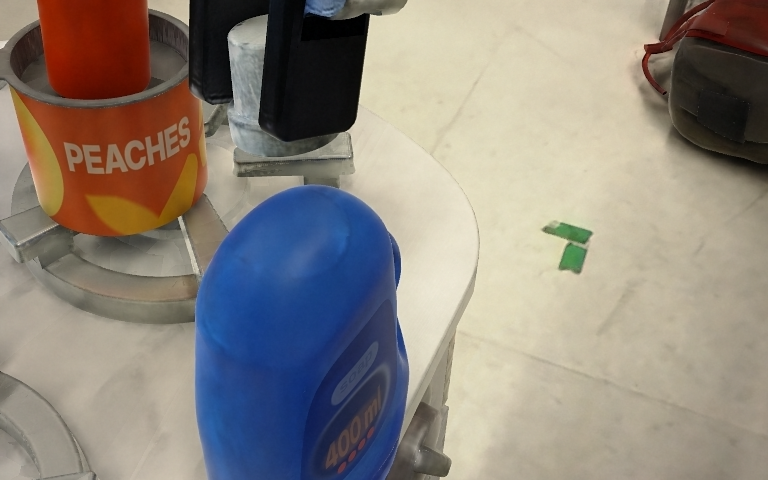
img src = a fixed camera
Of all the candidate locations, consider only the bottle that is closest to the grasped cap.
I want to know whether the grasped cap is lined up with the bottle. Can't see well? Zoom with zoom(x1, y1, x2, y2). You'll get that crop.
zoom(150, 30, 390, 270)
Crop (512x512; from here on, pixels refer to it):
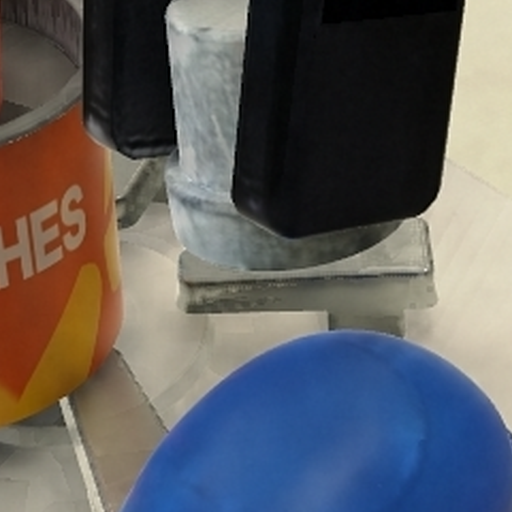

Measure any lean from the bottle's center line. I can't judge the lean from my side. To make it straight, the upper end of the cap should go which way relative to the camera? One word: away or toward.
toward

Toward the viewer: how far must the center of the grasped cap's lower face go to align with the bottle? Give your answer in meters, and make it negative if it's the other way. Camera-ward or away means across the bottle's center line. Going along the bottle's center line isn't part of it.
0.0073

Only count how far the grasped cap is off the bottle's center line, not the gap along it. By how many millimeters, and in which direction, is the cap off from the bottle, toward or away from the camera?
7.3 mm away from the camera

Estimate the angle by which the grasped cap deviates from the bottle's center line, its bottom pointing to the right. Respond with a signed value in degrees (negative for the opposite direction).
4.4

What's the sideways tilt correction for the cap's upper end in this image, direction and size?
Right, 4.4°

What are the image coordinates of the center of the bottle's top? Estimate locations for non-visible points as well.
(325, 383)

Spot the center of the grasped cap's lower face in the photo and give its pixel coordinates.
(293, 214)

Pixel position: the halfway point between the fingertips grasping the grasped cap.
(253, 174)

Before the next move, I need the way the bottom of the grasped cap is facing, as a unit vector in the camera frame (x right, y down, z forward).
[0.08, 0.82, 0.57]

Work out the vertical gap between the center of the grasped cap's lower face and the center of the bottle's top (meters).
0.0182

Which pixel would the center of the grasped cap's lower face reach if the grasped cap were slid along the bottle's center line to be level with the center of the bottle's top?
(302, 341)
